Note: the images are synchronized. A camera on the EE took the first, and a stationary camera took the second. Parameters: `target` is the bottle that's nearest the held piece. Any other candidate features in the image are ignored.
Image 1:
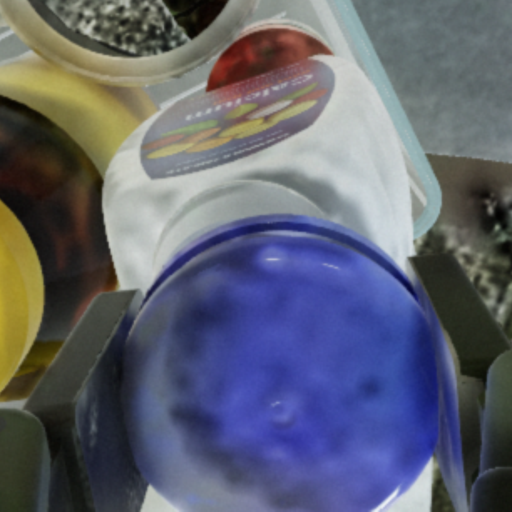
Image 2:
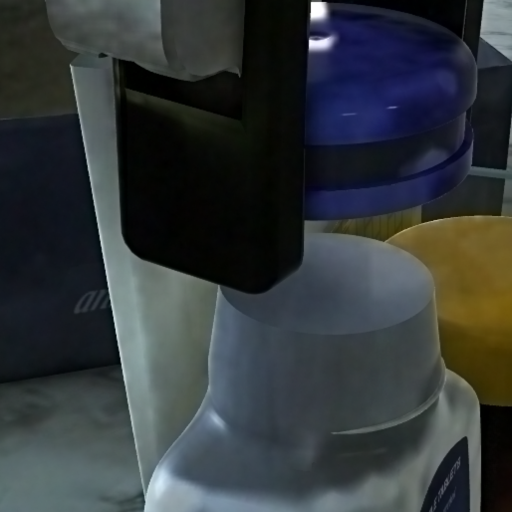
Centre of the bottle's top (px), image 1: (248,309)
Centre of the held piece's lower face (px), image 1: (281,355)
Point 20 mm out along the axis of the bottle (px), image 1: (243,365)
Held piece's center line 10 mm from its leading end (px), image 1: (281,391)
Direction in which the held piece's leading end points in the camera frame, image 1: [0.00, -0.25, 0.97]
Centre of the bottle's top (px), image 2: (326,278)
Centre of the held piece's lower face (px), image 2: (315,155)
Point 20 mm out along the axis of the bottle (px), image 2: (329,146)
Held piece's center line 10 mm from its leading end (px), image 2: (315,80)
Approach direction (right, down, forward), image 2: [-0.02, 0.86, 0.51]
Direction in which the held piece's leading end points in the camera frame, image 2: [-0.01, 0.87, 0.49]
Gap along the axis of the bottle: 21 mm
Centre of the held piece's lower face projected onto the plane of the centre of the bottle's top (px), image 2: (313,296)
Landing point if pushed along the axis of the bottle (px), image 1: (280,298)

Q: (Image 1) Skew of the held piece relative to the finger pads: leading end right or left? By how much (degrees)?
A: Left, 1°

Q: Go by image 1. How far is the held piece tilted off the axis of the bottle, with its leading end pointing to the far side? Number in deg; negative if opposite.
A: -1

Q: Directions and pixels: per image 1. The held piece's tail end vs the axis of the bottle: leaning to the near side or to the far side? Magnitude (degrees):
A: Far side, 1°

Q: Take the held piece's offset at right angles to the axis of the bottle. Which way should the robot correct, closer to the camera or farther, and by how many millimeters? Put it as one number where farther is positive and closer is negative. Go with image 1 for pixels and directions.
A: +2 mm

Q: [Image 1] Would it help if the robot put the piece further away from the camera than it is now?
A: Yes

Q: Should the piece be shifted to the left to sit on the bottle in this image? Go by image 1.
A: Yes

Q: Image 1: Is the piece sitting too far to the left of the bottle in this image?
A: No
